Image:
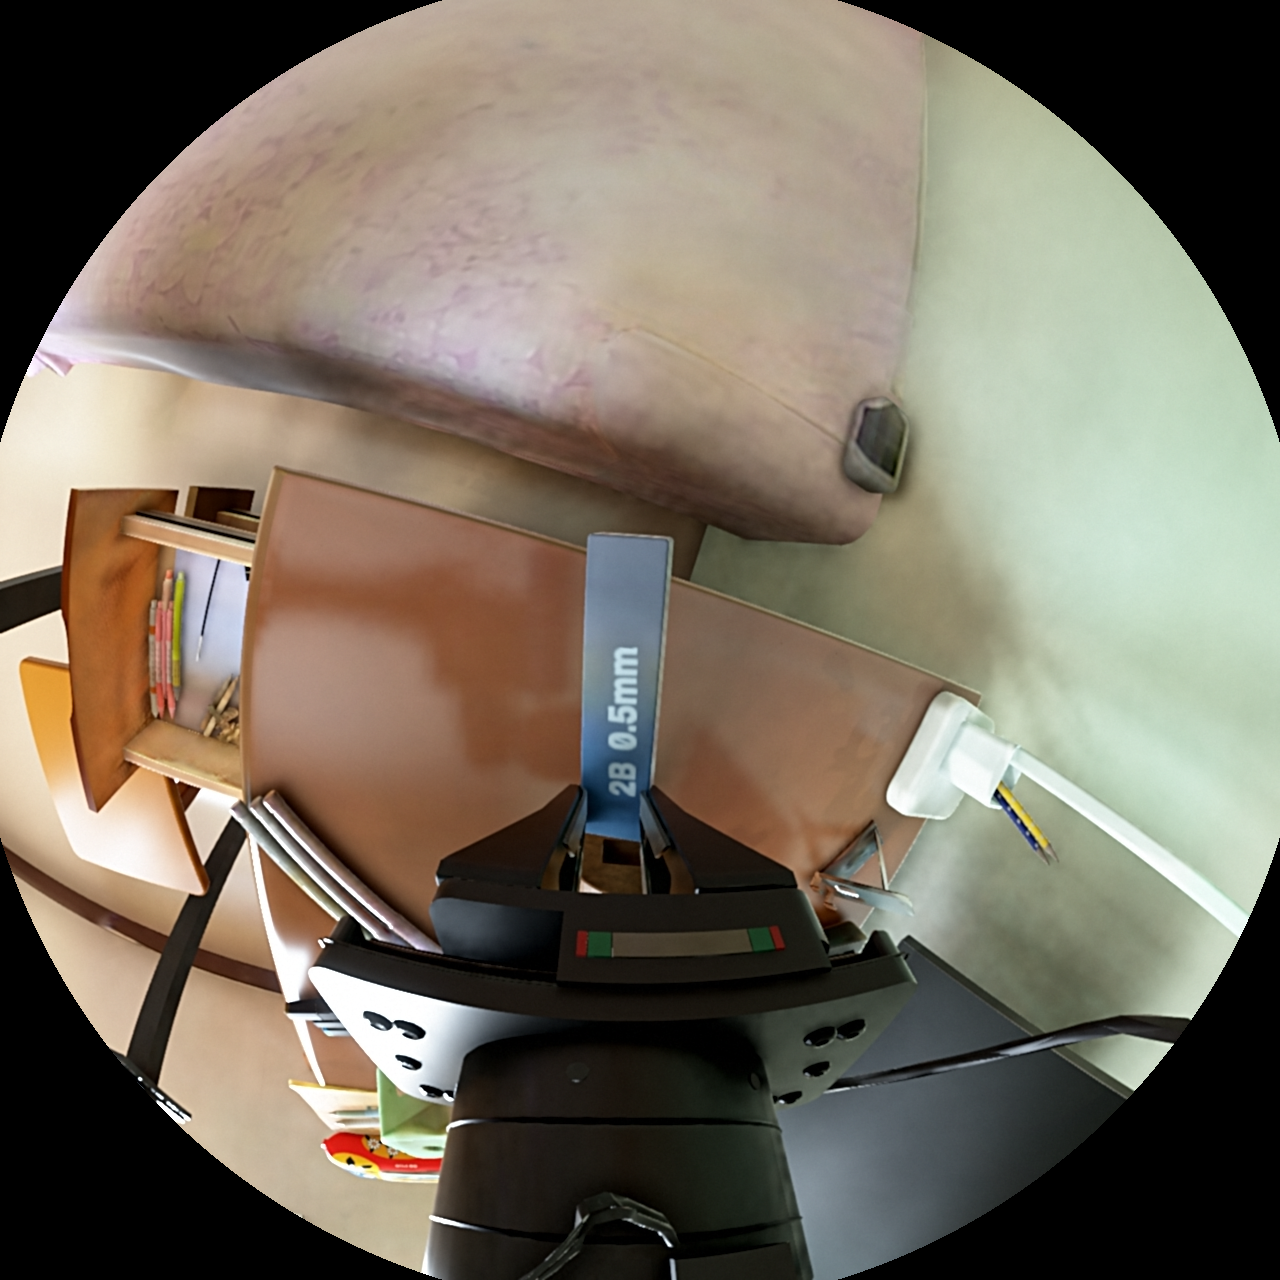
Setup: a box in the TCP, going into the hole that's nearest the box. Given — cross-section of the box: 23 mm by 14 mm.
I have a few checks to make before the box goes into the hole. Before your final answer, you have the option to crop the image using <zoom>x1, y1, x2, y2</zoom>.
<zoom>380, 540, 770, 930</zoom>
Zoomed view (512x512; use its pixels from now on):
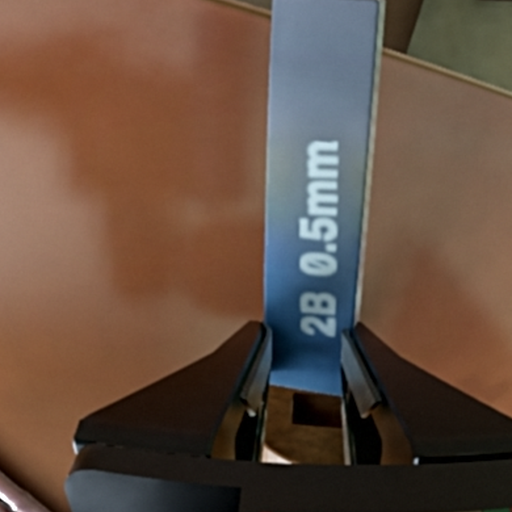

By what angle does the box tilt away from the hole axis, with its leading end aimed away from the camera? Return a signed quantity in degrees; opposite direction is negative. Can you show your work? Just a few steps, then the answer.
If it were straight, the box would be seen about 52° from end-on
It's seen about 51° from end-on
Its rear end leans 52 - 51 = 1° closer to the camera, so its leading end points farther from the camera
Answer: 1

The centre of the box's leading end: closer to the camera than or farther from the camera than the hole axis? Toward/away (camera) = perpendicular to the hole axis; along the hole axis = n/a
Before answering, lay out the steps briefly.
Leading end at (310, 375), hole at (330, 411)
Gap along the axis ≈ 16.4 mm
Pushed straight in, it lands at (307, 418)
Its miss has a component of 9.5 px closer to the camera
Scale that way ≈ 2.18 px/mm
Offset = 9.5 / 2.18 = 4.4 mm
Answer: closer

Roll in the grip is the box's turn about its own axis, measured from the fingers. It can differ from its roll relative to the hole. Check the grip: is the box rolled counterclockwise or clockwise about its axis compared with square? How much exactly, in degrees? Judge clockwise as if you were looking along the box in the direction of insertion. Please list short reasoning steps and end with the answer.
Across its leading end, its midline runs from (269, 368) to (350, 382)
Square in the fingers, that would run from (268, 373) to (351, 377)
So it's rolled about 12° clockwise
Answer: clockwise, 12°

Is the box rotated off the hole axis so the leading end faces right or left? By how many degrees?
right, 1°

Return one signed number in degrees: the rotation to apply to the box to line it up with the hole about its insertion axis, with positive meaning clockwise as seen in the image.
-8

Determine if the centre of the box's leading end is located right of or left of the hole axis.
left

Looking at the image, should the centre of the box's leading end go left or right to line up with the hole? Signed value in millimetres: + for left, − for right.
-6.7
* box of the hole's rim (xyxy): [288, 392, 370, 430]
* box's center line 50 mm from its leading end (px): (318, 212)
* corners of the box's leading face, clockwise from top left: (276, 354), (354, 367), (347, 398), (263, 383)
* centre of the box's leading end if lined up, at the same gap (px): (334, 368)
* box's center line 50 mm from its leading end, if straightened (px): (321, 211)
